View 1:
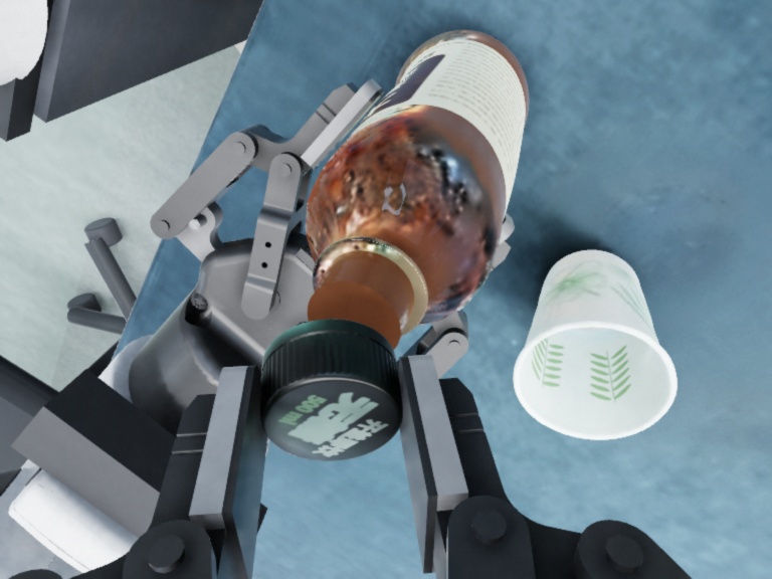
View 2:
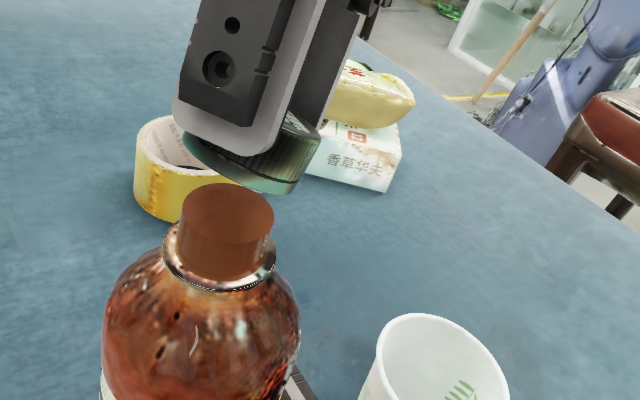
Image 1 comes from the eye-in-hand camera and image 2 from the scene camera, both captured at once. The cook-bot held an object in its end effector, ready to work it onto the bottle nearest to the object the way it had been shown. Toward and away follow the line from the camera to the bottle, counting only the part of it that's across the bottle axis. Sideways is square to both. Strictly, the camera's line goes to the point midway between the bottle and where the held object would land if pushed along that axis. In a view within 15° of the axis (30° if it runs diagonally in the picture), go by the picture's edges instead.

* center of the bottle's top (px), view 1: (352, 323)
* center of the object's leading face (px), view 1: (330, 366)
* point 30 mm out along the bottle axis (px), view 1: (306, 405)
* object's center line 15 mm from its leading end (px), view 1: (331, 419)
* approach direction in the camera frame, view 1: [0.28, -0.54, 0.79]
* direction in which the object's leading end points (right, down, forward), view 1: [-0.09, -0.66, 0.75]
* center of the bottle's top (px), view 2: (229, 211)
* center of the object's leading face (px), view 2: (239, 162)
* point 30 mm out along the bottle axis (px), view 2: (247, 116)
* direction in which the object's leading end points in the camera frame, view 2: [-0.48, 0.83, 0.28]
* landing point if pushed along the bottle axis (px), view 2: (230, 211)
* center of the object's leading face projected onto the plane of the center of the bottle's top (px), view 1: (353, 324)
